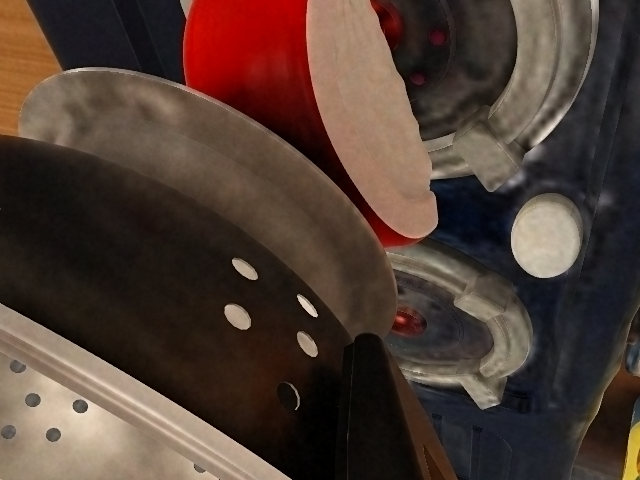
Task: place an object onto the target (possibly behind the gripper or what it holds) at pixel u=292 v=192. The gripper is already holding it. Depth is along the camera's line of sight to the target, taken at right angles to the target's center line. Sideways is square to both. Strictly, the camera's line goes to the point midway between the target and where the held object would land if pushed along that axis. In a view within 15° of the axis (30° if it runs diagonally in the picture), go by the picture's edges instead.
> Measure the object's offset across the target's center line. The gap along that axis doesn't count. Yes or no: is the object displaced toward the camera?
Yes
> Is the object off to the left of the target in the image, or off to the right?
It's off to the left.
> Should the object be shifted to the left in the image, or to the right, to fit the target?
It should be shifted to the right.
